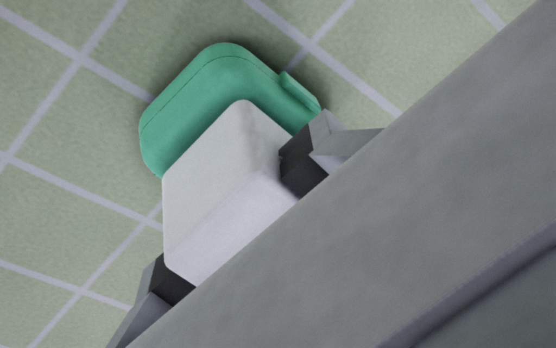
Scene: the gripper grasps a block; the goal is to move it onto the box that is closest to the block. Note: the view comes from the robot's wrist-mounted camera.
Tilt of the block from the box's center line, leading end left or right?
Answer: Right
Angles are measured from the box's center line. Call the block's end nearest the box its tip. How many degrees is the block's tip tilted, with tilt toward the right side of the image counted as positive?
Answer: 2°
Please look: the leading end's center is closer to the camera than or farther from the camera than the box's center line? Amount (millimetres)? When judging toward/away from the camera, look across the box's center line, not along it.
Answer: 2.7 mm closer
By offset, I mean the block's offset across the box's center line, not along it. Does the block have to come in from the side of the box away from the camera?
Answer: No
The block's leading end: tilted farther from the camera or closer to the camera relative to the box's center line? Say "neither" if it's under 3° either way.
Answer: Farther
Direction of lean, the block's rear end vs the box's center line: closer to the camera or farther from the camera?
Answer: Closer
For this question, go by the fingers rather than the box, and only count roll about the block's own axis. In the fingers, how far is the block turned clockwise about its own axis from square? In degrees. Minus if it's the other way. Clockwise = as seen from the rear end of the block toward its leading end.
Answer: -2
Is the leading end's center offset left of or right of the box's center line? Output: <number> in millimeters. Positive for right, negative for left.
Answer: -2.2
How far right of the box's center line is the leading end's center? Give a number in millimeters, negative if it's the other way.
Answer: -2.2
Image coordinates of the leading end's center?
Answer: [243, 173]
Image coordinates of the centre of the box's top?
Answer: [250, 166]
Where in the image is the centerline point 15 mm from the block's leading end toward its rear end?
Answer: [248, 205]
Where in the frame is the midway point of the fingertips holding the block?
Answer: [254, 206]
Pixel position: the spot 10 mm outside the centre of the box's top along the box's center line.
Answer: [256, 189]
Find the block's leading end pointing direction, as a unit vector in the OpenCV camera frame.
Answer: [-0.13, -0.53, 0.84]
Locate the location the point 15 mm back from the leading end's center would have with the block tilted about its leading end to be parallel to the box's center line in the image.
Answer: [252, 210]
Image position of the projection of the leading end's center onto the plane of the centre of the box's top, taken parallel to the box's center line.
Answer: [240, 161]
